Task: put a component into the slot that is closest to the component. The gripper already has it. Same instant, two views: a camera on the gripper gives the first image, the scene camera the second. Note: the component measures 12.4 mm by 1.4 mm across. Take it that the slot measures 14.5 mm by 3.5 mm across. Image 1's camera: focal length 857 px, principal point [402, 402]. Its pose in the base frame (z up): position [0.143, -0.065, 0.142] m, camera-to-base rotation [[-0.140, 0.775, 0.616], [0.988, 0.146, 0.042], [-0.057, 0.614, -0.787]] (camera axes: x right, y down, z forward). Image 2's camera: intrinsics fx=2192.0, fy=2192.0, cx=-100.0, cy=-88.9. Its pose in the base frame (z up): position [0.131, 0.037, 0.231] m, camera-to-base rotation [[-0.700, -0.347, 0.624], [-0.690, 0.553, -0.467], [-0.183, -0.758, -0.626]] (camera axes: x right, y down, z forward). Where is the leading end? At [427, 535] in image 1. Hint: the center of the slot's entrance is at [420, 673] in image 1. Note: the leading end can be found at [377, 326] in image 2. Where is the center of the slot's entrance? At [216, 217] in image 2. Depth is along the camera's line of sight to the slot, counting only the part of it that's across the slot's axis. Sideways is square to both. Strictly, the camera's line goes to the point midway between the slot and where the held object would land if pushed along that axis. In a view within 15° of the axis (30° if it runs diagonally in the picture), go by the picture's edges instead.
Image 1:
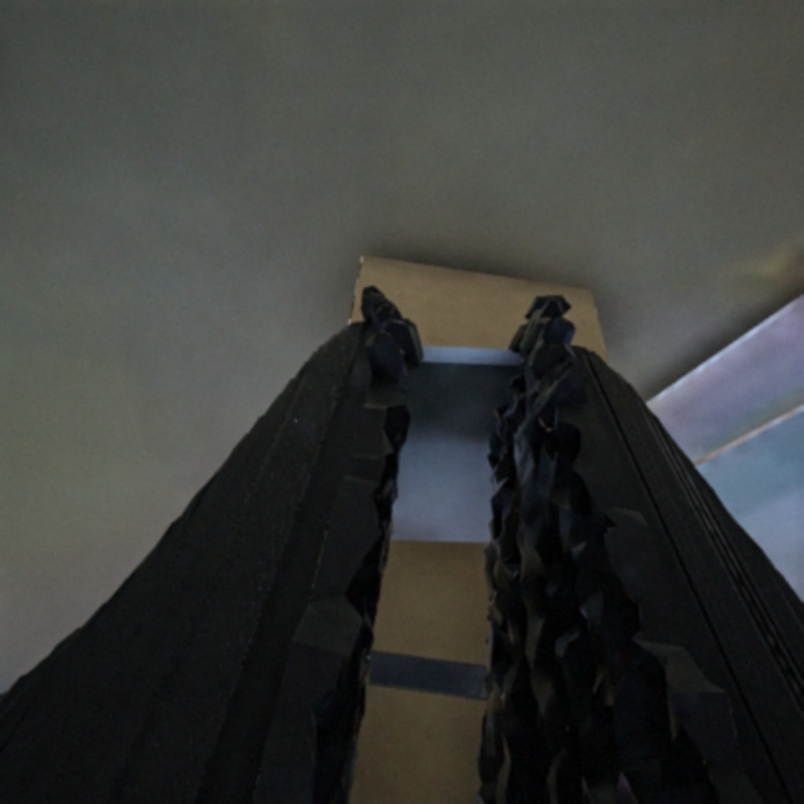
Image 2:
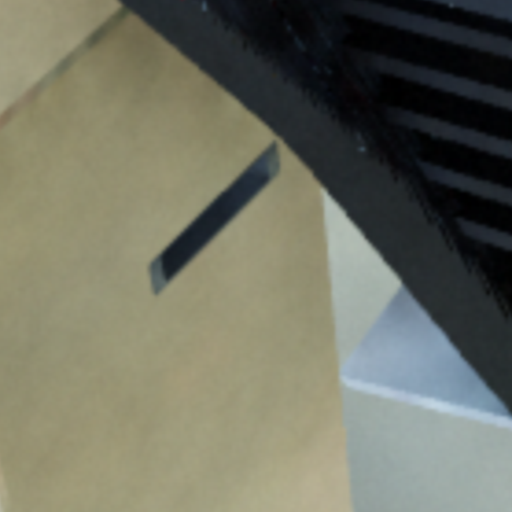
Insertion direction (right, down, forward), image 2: [-0.70, -0.35, 0.62]
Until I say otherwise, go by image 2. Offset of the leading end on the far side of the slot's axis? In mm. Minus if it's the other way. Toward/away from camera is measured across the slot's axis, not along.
5.7
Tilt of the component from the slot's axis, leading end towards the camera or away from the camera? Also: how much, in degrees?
15.2 degrees away
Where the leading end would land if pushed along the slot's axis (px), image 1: [406, 627]
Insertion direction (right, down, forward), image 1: [-0.14, 0.78, 0.62]
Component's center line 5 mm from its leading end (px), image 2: [425, 337]
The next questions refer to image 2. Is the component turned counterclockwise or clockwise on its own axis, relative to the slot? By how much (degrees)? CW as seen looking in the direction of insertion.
5.3 degrees counterclockwise
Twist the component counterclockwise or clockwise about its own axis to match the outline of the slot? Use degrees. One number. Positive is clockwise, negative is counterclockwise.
5.3
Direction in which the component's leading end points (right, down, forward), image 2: [-0.63, -0.04, 0.77]
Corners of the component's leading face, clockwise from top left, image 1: [365, 526], [489, 530], [490, 543], [365, 540]
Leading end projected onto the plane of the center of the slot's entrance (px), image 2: [234, 247]
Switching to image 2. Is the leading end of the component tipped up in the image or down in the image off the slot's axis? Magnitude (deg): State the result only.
13.0 degrees down
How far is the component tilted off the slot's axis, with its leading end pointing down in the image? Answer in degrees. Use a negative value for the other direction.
13.0
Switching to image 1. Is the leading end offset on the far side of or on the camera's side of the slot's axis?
Far side
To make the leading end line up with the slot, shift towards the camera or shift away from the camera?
Towards
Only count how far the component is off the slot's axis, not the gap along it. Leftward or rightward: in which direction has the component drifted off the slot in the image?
Leftward
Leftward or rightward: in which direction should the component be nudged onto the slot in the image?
Rightward
